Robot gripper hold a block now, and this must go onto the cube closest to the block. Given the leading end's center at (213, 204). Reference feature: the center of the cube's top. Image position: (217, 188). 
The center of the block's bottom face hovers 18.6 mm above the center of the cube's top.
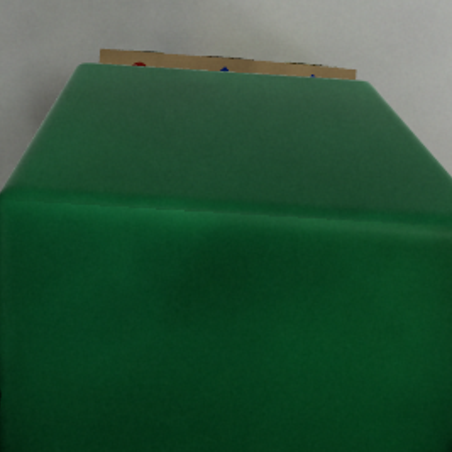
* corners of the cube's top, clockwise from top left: (98, 47), (360, 66), (343, 336), (75, 309)
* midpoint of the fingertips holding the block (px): (216, 226)
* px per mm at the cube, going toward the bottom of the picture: 5.0
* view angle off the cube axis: 9°
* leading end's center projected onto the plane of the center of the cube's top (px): (217, 188)
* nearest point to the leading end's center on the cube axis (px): (214, 204)
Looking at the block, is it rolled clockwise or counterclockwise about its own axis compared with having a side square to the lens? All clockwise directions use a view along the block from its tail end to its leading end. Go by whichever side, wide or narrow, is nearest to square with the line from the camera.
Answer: clockwise
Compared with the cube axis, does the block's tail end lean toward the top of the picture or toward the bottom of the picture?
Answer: down
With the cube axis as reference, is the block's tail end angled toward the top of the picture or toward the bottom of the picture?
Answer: down
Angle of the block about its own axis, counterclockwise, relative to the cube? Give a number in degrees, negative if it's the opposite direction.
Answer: 0
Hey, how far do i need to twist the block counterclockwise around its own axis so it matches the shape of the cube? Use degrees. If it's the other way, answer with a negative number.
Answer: 0
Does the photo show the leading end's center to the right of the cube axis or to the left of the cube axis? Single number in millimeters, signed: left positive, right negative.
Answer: 0
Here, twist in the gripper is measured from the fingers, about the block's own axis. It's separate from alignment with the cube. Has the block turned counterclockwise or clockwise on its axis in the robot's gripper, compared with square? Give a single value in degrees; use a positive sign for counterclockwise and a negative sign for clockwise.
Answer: 0
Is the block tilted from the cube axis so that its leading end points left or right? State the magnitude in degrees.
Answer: 4° left
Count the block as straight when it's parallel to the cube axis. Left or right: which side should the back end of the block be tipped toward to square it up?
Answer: Left
